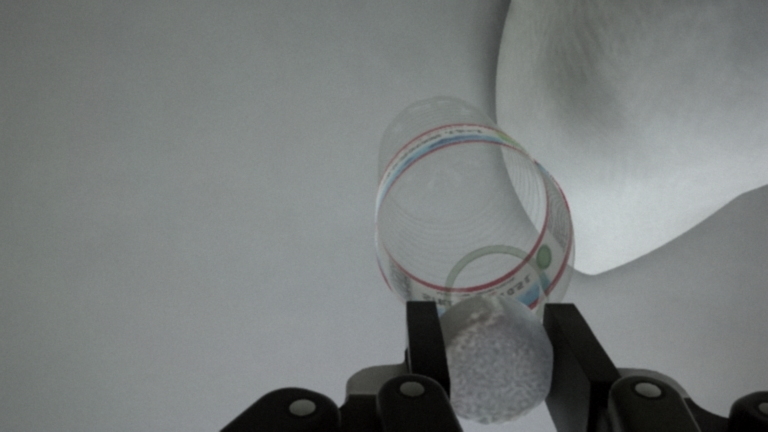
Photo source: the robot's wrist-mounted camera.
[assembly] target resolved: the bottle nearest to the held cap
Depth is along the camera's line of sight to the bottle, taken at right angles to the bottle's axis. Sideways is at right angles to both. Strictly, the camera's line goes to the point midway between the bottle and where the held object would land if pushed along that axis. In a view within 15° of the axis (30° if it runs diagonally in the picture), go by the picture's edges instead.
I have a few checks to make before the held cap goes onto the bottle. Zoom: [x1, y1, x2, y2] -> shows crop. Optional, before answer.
[380, 212, 600, 432]
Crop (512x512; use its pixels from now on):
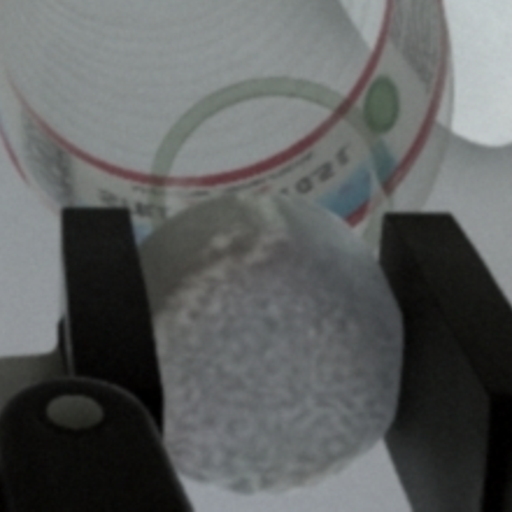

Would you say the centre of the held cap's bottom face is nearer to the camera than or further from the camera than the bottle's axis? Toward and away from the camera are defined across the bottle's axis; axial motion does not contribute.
further

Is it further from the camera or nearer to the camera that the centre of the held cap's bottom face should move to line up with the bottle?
nearer

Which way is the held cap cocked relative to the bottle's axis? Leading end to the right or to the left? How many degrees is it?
left, 0.6°

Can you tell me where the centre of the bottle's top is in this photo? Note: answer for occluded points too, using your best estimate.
[287, 234]

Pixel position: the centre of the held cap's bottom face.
[248, 319]

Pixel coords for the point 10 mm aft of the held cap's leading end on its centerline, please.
[264, 367]

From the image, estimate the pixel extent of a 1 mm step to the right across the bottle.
9.5

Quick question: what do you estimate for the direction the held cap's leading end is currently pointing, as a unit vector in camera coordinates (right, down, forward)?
[-0.01, -0.27, 0.96]

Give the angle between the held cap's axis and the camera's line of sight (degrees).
27.9°

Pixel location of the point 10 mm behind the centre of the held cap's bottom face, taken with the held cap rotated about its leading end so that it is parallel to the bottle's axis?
[263, 368]

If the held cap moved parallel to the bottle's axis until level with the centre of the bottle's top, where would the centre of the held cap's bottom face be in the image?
[234, 274]

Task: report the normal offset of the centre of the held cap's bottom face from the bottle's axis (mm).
7.2 mm
